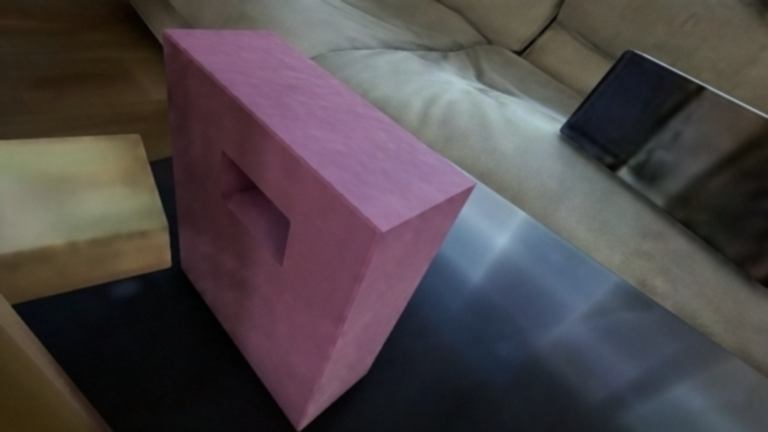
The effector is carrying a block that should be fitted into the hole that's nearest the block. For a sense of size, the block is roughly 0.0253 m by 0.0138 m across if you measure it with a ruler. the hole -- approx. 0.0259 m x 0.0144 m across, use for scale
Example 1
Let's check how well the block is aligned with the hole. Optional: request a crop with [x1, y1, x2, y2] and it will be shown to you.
[0, 0, 400, 400]
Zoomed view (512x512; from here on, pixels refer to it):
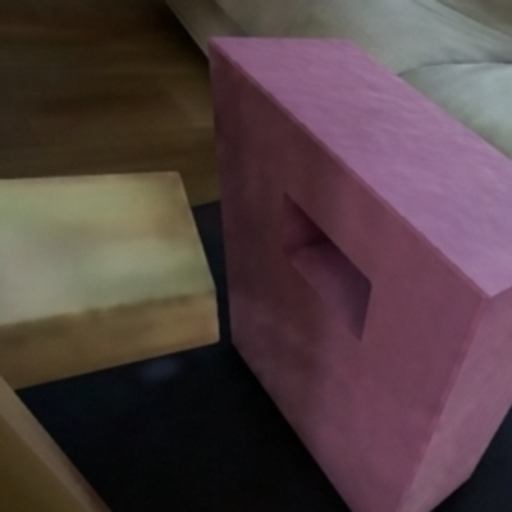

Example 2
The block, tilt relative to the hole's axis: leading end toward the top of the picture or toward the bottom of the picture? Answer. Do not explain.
down

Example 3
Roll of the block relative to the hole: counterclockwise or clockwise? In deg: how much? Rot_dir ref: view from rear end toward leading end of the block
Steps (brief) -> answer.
Across its leading end, its midline runs from [182, 201] to [218, 317]
Matched to the hole, that would run from [183, 207] to [218, 311]
So it's rolled about 6° clockwise
Final answer: clockwise, 6°

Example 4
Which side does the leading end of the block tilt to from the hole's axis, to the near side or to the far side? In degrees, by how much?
near side, 9°

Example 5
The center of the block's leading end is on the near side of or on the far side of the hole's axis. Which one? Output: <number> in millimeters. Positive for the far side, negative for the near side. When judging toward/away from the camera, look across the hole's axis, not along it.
7.5

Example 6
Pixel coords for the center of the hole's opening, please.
[322, 266]

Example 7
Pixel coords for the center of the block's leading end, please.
[199, 255]

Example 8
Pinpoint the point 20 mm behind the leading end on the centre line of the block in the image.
[28, 278]

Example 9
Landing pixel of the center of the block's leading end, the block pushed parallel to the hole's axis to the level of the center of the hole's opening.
[289, 231]
